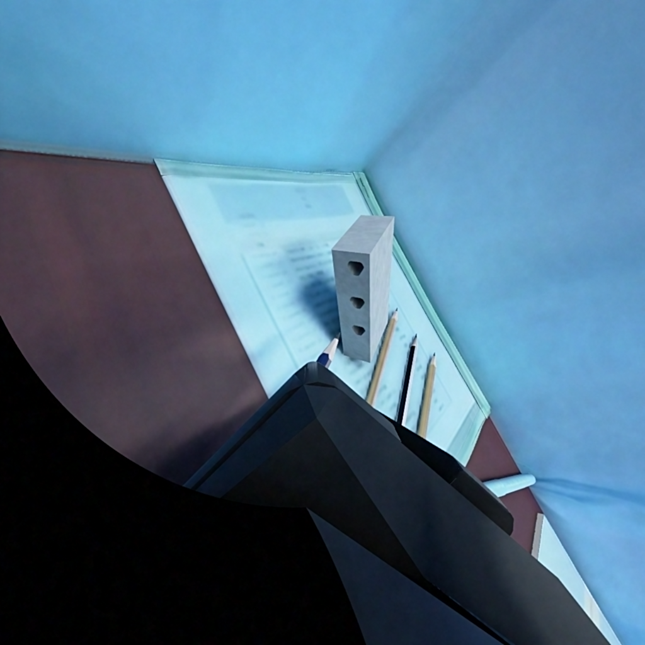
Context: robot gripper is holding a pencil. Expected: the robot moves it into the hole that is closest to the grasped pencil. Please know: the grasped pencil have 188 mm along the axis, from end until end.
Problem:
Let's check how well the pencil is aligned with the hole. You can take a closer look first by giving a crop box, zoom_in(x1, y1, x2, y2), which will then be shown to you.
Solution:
zoom_in(310, 270, 420, 380)
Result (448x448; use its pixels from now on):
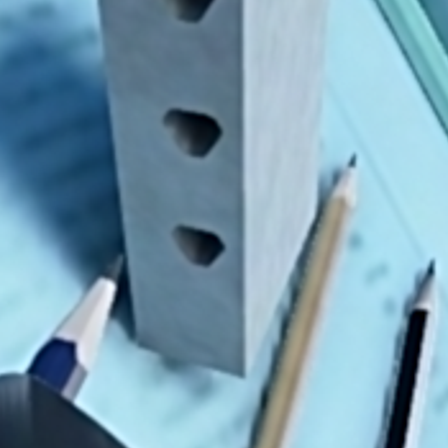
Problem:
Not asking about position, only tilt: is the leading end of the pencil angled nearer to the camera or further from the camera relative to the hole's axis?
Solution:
further
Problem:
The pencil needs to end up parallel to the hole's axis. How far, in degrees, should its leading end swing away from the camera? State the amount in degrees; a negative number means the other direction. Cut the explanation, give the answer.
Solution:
-4
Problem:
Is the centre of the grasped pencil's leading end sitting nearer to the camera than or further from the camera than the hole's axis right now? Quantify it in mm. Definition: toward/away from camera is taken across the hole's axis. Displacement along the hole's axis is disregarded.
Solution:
nearer, 2 mm
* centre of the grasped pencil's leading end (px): x=122, y=255
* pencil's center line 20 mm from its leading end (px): x=63, y=364
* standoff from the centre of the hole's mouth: 29 mm
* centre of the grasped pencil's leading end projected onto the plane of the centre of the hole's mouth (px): x=196, y=125
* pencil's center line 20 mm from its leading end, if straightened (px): x=58, y=367
